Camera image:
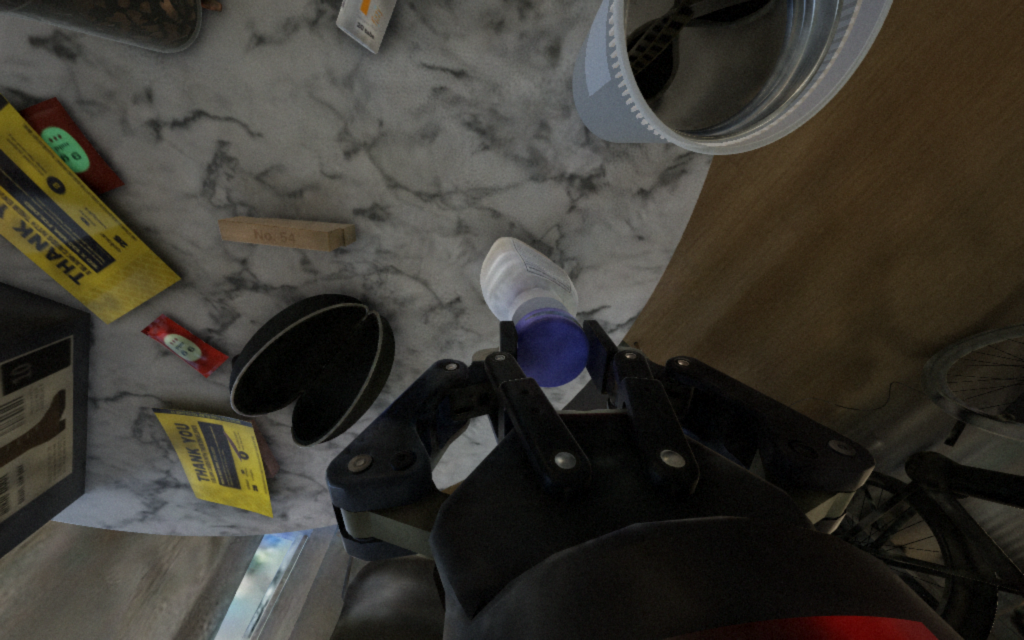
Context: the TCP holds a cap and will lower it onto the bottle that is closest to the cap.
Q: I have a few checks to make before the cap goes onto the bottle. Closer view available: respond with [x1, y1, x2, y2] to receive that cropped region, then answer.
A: [490, 250, 630, 390]
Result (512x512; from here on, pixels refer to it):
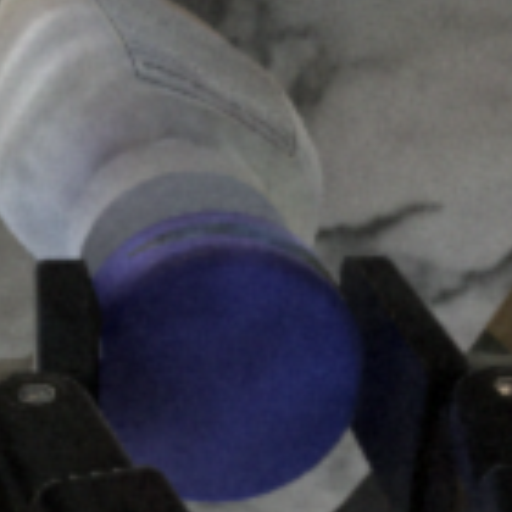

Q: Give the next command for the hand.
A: Shift the cap 1.6 mm towards the camera. Then guide it straight on.
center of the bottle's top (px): [187, 273]
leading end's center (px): [208, 335]
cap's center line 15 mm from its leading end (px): [226, 388]
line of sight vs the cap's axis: 29°
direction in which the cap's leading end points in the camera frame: [-0.06, -0.41, 0.91]
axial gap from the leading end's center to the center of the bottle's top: 18.0 mm
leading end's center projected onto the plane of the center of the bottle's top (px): [189, 282]
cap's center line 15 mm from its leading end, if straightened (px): [227, 388]
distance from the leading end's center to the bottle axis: 1.6 mm
